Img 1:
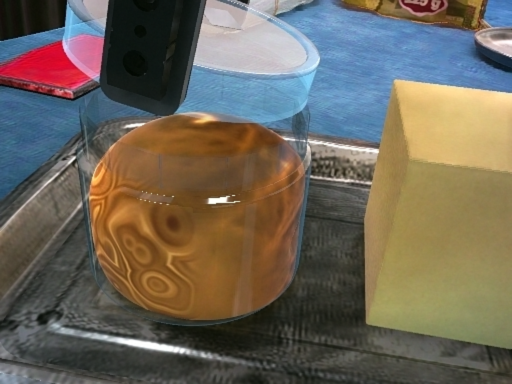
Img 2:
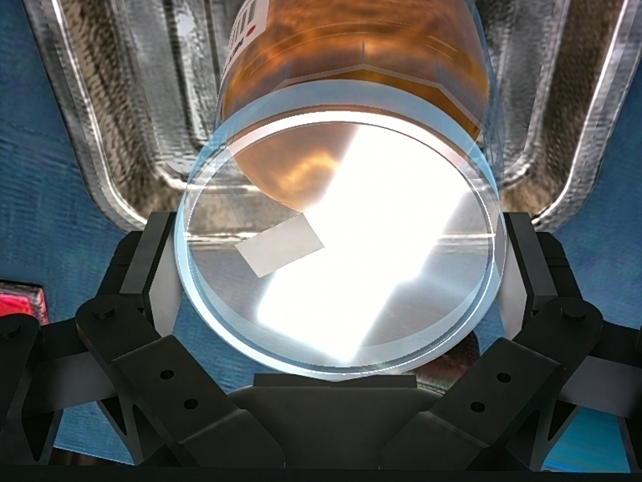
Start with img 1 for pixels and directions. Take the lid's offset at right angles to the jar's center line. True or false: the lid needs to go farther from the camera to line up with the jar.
False

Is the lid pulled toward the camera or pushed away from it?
pushed

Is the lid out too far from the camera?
Yes

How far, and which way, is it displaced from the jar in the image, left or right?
1.7 mm left

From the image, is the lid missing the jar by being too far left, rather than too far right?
Yes

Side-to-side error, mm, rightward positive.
-1.7 mm

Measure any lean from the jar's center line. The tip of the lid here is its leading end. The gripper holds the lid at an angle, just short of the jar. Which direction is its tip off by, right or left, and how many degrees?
Left, 11.8 degrees

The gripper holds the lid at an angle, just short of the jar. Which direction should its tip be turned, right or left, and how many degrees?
Right, 11.8 degrees

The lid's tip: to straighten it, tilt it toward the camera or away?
Toward, by 2.4°.

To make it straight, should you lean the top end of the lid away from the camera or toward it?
away
